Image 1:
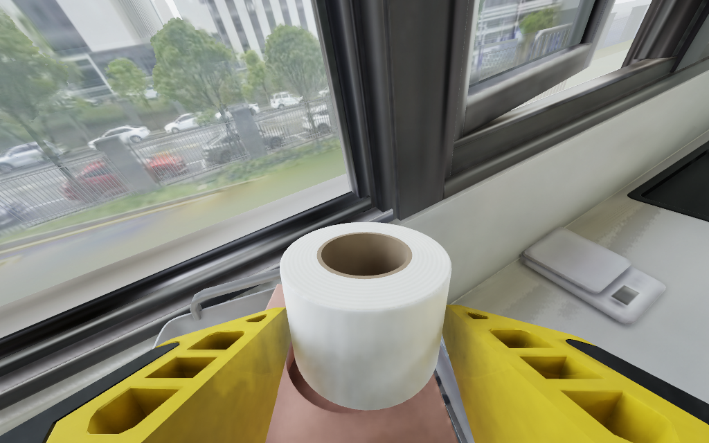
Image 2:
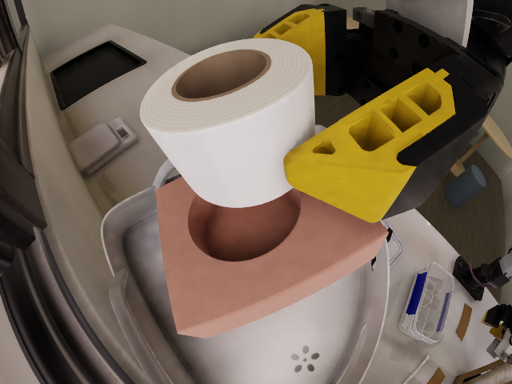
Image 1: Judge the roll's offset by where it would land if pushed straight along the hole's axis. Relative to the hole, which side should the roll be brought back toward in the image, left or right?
Left

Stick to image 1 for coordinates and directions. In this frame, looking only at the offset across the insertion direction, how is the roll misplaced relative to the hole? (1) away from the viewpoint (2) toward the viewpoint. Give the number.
2

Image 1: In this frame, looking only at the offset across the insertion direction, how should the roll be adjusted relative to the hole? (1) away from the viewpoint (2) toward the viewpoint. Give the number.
1

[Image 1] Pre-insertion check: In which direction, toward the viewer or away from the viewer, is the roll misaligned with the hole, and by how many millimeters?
Toward the viewer, 13 mm

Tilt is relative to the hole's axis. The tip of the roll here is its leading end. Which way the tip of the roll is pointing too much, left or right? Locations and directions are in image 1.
It points too much to the right.
